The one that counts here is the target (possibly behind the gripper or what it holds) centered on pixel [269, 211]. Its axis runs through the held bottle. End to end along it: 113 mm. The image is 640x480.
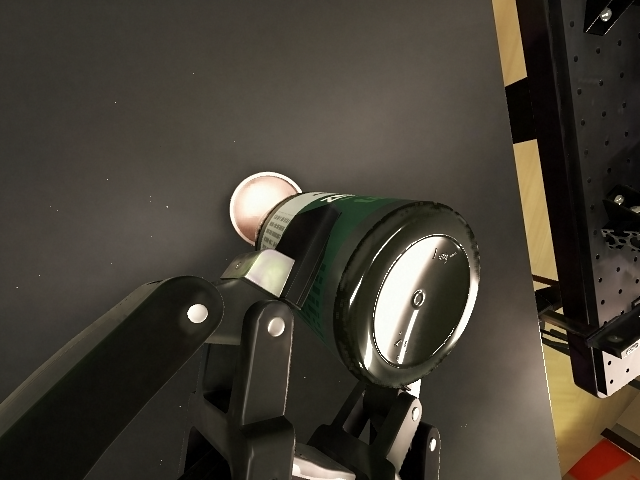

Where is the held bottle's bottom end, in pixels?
(289, 237)
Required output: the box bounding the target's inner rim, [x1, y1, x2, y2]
[233, 175, 304, 245]
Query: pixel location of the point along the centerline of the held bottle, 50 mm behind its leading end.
(326, 254)
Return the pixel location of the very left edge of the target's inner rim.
(232, 211)
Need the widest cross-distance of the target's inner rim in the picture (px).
72 px
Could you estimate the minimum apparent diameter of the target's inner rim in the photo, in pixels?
69 px
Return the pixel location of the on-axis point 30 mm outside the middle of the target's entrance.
(273, 212)
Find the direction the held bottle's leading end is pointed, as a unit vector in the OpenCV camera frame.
[-0.49, -0.19, 0.85]
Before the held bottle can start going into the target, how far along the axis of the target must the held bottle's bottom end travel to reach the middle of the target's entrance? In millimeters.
Unclear from nearly end-on: probably 0 to 14 mm. A look from the side would settle it.
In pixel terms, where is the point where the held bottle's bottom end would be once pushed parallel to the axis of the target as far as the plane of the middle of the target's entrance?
(287, 235)
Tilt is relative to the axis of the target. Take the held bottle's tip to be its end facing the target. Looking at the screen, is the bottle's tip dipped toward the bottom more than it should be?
No
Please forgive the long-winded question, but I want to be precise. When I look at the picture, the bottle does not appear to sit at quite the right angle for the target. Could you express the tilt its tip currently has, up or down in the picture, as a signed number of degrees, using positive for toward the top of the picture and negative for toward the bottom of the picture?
+4°
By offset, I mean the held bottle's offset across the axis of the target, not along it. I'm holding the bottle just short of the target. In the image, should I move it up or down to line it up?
up
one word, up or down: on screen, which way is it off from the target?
down
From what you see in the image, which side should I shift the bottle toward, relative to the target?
The left
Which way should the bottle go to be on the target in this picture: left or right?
left
